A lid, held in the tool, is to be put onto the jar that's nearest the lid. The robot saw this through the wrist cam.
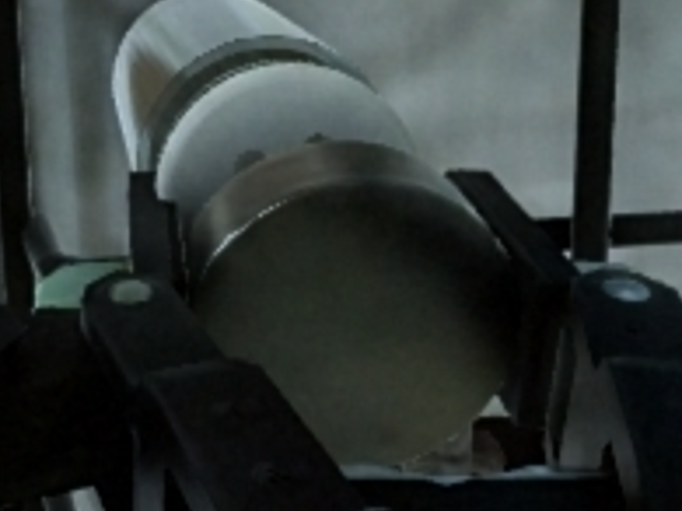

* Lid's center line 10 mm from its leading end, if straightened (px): [348, 311]
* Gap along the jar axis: 6.5 mm
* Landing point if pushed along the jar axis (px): [318, 265]
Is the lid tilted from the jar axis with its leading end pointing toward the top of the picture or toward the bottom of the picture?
Up
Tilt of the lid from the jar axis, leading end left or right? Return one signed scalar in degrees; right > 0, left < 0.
1.4
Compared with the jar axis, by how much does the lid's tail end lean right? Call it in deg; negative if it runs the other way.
-1.4
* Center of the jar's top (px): [294, 203]
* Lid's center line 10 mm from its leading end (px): [346, 320]
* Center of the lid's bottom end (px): [329, 282]
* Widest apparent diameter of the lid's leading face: 313 px
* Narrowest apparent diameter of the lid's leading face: 271 px
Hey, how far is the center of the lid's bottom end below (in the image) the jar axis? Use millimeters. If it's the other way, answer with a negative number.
9.5
